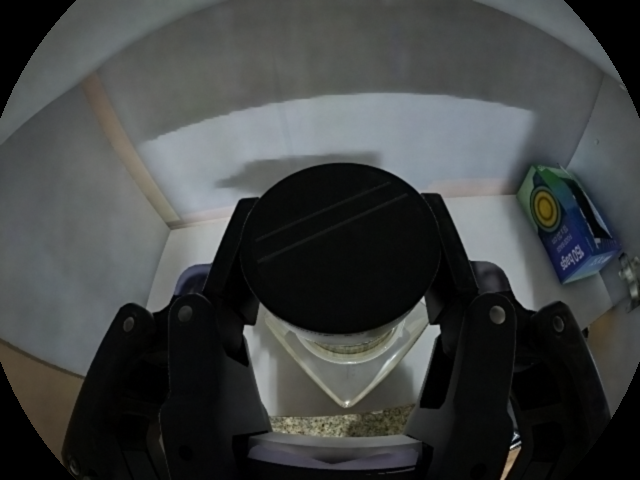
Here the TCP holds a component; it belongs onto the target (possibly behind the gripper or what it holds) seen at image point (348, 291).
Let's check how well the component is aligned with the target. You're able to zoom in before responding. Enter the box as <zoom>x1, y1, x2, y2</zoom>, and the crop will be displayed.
<zoom>210, 120, 500, 410</zoom>
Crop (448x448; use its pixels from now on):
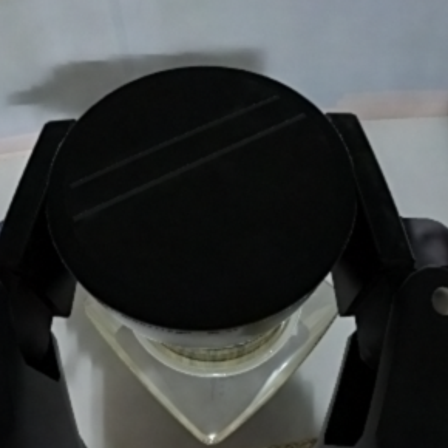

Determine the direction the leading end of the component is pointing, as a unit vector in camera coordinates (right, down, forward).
[0.10, 0.55, 0.83]

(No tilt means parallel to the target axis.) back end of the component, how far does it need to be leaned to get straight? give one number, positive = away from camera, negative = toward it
+3°

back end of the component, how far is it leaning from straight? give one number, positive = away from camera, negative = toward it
-3°

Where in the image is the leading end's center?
(202,218)

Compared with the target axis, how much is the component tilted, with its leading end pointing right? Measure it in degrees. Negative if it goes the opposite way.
0

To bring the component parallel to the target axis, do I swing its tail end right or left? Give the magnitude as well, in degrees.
0°

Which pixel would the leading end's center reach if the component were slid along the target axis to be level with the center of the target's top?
(204,264)

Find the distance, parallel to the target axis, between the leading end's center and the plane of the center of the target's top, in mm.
23.6 mm

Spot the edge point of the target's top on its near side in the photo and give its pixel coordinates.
(215,355)

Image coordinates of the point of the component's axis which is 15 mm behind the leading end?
(200,177)

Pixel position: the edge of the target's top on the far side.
(210,190)

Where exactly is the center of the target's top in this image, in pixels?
(213,264)

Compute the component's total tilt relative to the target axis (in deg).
3°
